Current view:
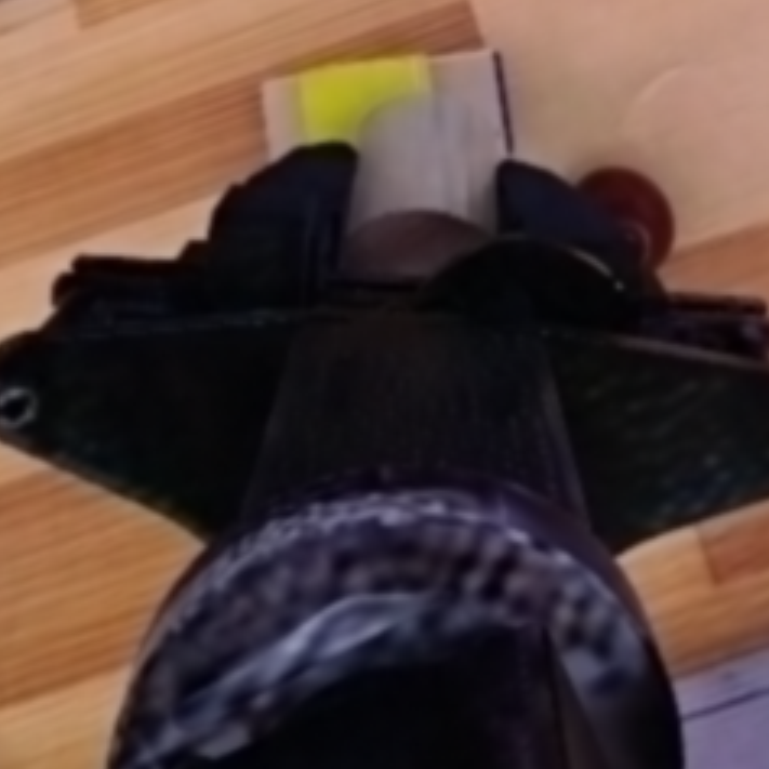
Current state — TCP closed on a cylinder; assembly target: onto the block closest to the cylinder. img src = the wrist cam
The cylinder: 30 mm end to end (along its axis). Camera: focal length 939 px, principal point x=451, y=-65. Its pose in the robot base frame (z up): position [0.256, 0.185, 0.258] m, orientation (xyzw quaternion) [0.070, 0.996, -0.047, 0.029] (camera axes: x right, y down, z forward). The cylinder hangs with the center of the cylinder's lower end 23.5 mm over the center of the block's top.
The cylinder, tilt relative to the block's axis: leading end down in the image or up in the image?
up
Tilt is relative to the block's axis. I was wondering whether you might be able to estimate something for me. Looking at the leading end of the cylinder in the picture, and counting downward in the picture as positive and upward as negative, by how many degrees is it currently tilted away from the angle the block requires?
-35.0°
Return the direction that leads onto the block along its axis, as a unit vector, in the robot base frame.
[0.00, 0.00, -1.00]
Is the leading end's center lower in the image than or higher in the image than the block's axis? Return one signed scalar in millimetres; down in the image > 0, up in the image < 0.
0.6
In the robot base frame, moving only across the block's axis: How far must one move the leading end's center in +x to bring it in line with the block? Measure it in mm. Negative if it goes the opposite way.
16.0
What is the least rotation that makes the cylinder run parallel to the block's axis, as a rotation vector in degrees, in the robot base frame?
[35, -2, 0]
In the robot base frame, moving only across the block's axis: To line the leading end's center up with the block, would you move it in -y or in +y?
-y
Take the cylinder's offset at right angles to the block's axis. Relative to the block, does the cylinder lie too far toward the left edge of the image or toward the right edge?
It lies too far toward the right edge.
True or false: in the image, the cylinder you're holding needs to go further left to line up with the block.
True
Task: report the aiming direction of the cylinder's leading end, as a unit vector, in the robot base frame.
[-0.04, -0.57, -0.82]
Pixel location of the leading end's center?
x=426, y=148
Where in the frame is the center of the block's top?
x=363, y=130
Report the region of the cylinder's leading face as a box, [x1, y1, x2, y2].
[352, 90, 499, 201]
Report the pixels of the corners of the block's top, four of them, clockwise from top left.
x=293, y=73, x=417, y=56, x=435, y=188, x=309, y=205
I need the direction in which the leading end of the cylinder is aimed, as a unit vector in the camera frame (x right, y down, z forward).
[0.01, -0.50, 0.87]
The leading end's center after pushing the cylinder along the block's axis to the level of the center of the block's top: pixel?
x=435, y=133
